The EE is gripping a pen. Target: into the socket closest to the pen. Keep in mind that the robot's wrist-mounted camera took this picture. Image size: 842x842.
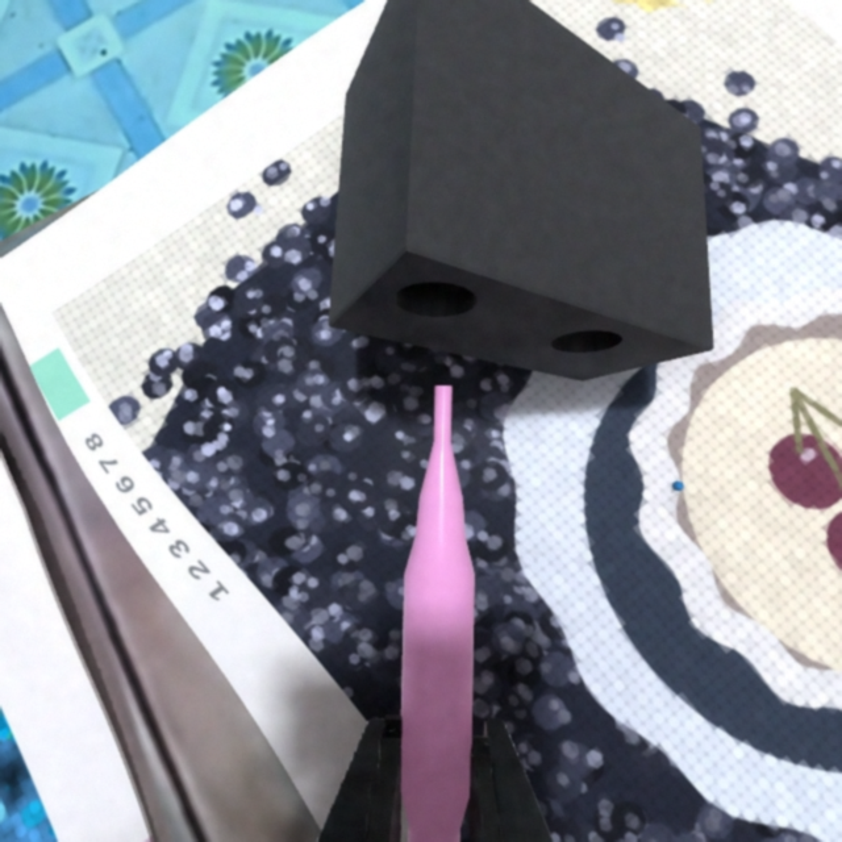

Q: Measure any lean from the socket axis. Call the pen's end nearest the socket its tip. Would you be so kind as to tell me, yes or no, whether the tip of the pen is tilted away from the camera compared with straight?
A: No

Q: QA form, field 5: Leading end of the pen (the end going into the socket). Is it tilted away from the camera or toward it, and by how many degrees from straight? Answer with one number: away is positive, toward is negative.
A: -6°

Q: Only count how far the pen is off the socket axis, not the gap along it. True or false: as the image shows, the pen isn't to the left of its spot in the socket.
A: True

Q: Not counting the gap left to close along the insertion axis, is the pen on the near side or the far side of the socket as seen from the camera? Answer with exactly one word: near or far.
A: far

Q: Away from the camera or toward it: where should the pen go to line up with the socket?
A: Toward it

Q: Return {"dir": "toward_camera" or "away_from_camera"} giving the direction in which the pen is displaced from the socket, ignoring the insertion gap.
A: {"dir": "away_from_camera"}
